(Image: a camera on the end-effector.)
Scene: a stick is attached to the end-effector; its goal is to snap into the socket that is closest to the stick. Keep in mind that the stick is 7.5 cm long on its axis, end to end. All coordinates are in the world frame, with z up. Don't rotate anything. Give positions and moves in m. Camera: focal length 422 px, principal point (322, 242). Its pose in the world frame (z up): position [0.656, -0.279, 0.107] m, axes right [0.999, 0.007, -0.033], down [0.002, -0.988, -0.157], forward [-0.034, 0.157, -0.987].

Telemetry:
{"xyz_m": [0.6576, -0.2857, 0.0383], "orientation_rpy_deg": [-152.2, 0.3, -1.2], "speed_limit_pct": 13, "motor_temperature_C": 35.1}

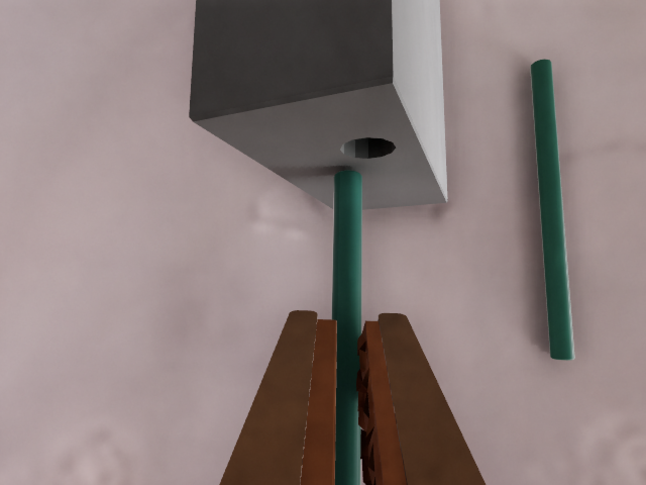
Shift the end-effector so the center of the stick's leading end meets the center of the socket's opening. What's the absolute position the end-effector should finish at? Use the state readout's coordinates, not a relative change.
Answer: [0.6604, -0.2846, 0.0479]

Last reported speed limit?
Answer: 13%
